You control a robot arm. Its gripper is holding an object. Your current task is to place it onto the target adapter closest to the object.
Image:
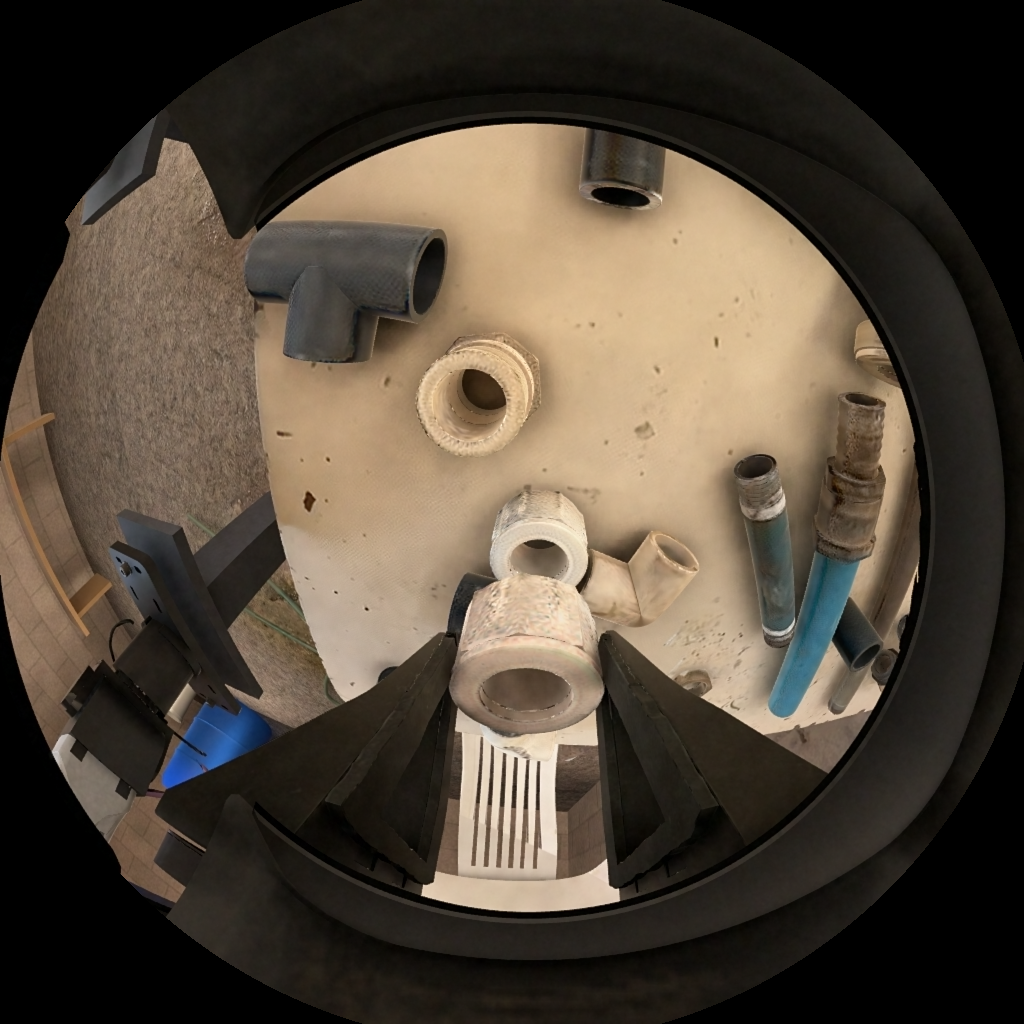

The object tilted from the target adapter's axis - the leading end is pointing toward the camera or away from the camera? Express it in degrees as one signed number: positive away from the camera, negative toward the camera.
4

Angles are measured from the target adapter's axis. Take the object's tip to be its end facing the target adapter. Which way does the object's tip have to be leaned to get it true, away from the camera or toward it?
Toward

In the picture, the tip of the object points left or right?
left

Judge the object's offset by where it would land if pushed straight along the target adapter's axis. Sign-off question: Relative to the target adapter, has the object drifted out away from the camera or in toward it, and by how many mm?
In toward the camera, 3.8 mm

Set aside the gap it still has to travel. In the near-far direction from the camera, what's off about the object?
It's too near the camera.

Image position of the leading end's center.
(528, 625)

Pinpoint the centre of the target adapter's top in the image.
(538, 564)

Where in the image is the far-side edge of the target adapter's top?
(536, 600)

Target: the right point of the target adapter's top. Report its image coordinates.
(587, 566)

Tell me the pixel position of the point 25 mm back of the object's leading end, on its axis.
(526, 691)

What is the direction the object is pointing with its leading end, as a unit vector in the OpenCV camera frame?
[0.06, -0.43, 0.90]

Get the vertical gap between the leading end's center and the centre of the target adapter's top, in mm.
35.7 mm

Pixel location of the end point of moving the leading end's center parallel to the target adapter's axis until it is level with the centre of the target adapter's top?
(533, 555)

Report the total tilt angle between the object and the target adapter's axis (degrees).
4°

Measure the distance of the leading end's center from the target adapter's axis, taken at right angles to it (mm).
4.4 mm
